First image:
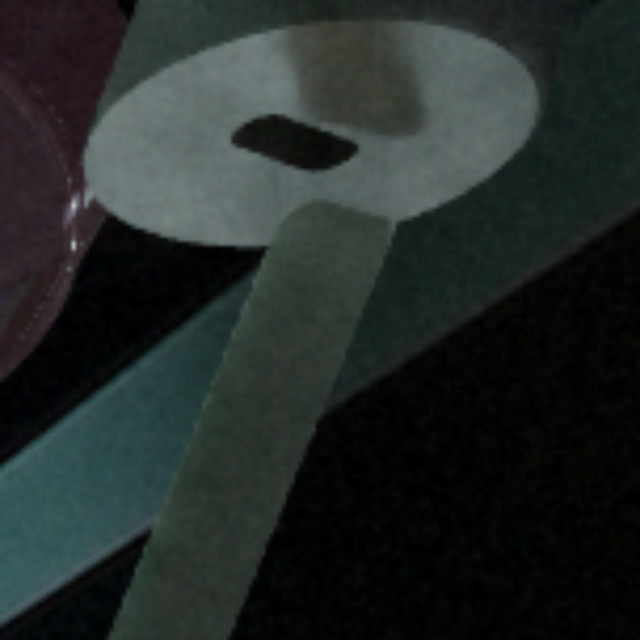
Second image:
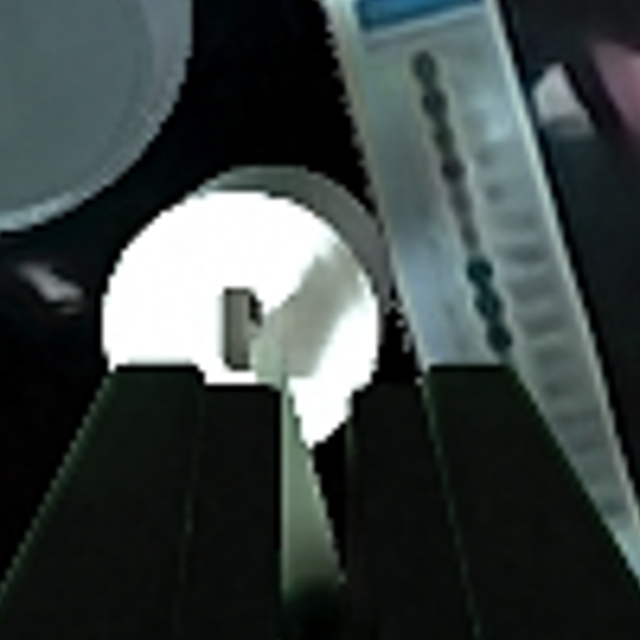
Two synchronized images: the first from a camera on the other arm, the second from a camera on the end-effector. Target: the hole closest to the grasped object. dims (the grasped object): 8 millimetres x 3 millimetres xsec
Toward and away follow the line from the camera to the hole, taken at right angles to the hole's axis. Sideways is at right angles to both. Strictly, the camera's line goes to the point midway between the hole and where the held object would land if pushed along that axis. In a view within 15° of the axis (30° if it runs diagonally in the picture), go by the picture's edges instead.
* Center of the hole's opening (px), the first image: (293, 143)
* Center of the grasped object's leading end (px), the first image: (338, 221)
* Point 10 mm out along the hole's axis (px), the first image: (245, 263)
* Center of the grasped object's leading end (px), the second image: (269, 375)
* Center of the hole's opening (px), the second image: (239, 329)
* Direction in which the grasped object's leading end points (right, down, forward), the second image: [0.01, -0.25, 0.97]
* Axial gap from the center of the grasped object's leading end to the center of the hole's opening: 7.4 mm
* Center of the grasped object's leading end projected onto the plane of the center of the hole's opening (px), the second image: (276, 361)
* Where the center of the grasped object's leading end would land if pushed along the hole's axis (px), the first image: (375, 130)
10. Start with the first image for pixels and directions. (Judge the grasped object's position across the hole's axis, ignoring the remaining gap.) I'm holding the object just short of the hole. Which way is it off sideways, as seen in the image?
Right.
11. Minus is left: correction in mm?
-5.0 mm
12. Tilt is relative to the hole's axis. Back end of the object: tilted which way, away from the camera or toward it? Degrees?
Toward the camera, 9°
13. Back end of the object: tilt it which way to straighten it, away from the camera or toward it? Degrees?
Away from the camera, 9°
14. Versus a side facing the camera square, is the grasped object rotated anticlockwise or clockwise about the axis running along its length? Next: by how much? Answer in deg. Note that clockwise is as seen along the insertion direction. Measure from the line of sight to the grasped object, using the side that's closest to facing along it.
Clockwise, 26°
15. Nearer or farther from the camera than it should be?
nearer
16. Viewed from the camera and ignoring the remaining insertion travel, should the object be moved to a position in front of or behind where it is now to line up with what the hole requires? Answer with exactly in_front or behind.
behind
